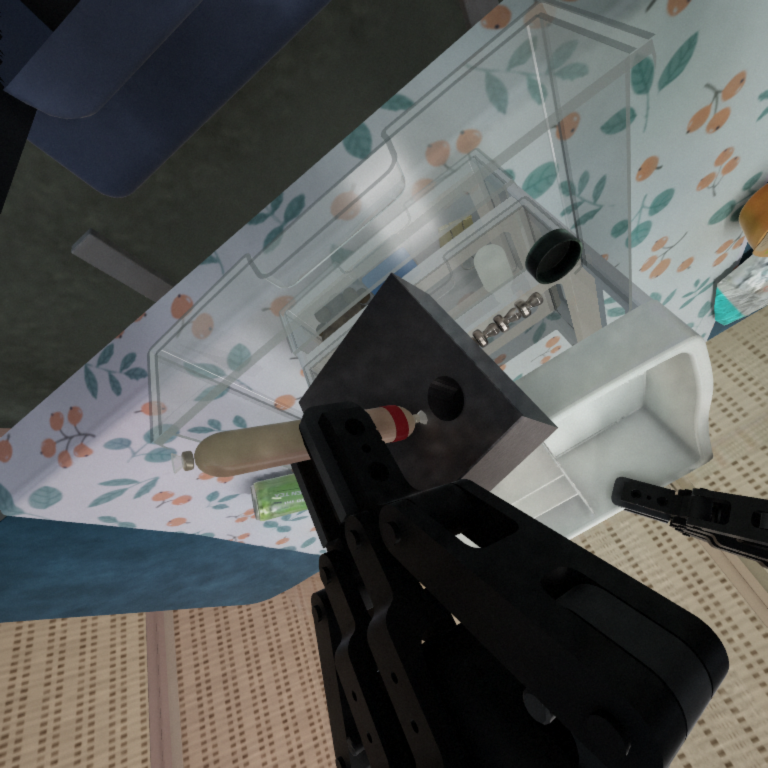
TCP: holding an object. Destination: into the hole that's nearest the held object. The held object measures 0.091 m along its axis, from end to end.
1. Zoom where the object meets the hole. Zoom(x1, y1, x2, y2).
zoom(350, 340, 510, 500)
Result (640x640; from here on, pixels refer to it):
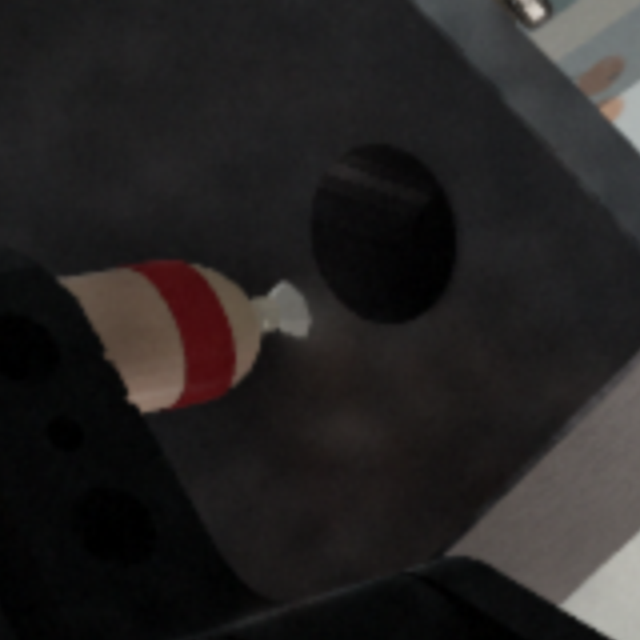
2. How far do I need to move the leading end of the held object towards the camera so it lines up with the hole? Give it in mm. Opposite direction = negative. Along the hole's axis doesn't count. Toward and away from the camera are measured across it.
7.5
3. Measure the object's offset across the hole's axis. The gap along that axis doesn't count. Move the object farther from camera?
No
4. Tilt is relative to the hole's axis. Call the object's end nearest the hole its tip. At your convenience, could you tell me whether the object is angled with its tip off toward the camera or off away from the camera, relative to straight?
Toward
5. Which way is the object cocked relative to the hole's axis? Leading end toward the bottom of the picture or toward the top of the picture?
Up
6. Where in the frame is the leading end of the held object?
(291, 308)
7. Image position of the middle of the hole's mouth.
(380, 232)
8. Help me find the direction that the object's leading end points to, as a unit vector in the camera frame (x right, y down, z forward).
[0.82, -0.09, 0.56]
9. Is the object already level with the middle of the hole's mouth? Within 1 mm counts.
Yes
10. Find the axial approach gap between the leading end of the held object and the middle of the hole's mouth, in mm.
1.0 mm
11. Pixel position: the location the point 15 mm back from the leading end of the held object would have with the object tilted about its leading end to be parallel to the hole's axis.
(194, 285)
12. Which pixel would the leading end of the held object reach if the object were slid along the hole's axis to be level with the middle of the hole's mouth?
(297, 310)
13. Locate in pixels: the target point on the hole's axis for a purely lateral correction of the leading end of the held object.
(374, 230)
